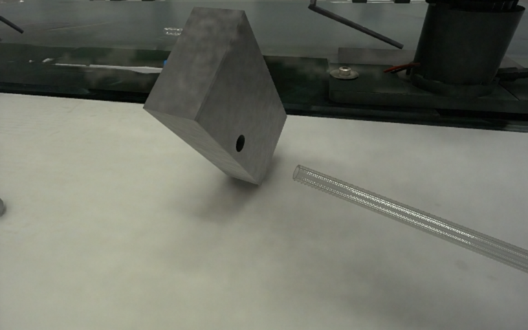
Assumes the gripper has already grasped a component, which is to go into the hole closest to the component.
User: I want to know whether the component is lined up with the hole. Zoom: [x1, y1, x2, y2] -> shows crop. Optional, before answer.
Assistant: [190, 80, 380, 270]
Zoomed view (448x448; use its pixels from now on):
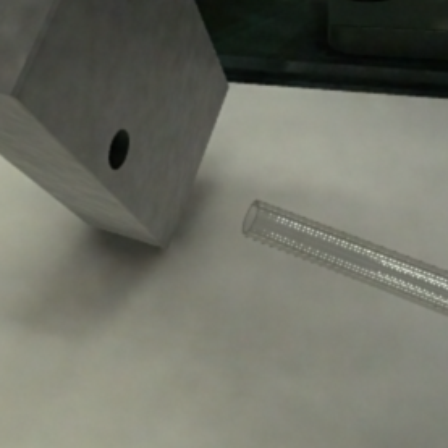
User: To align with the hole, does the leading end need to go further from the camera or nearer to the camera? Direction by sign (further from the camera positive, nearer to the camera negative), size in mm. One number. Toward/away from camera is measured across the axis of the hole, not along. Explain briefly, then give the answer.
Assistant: Leading end at (250, 217), hole at (119, 149)
Gap along the axis ≈ 30.2 mm
Pushed straight in, it lands at (98, 175)
Its miss has a component of 13.9 px nearer to the camera
Scale that way ≈ 2.39 px/mm
Offset = 13.9 / 2.39 = 5.8 mm
Answer: +5.8
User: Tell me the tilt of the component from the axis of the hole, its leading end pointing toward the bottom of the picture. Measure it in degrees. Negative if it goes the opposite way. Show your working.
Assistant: Leading end at (250, 217)
20 mm back along its center line: (363, 261)
If it were straight, that would be at (368, 250)
The difference has a component of 11.9 px toward the bottom of the picture
At about 6.26 px/mm, that's 11.9 / 6.26 = 1.9 mm
Its rear end leans asin(1.9 / 20) = 5° that way, so its leading end points toward the top of the picture
Answer: -5
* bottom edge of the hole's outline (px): (113, 170)
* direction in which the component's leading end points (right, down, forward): [-0.86, -0.34, 0.38]
